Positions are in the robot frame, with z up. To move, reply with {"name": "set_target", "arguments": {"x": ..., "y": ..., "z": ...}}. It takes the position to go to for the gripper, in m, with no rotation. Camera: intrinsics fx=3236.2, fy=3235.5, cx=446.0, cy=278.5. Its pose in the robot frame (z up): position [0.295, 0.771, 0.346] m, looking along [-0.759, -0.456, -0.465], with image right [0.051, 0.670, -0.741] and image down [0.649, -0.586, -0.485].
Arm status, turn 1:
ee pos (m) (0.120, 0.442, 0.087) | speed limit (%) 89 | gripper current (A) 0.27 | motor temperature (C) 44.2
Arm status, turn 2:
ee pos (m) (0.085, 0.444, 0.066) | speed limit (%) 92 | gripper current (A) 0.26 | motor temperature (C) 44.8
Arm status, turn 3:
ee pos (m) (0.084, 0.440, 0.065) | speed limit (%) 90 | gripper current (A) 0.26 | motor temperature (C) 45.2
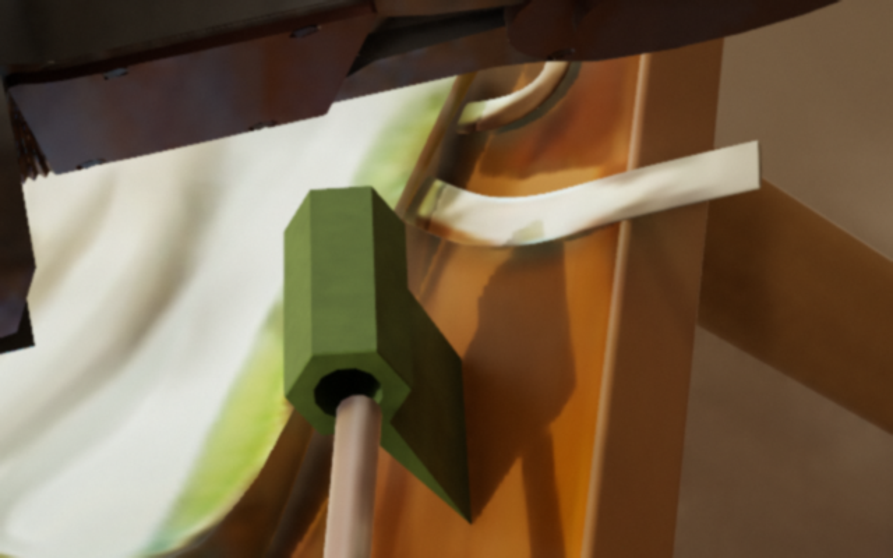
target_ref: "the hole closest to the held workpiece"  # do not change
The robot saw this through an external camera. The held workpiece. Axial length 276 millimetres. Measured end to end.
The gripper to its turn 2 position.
{"name": "set_target", "arguments": {"x": 0.085, "y": 0.444, "z": 0.066}}
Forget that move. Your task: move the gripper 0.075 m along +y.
{"name": "set_target", "arguments": {"x": 0.084, "y": 0.515, "z": 0.065}}
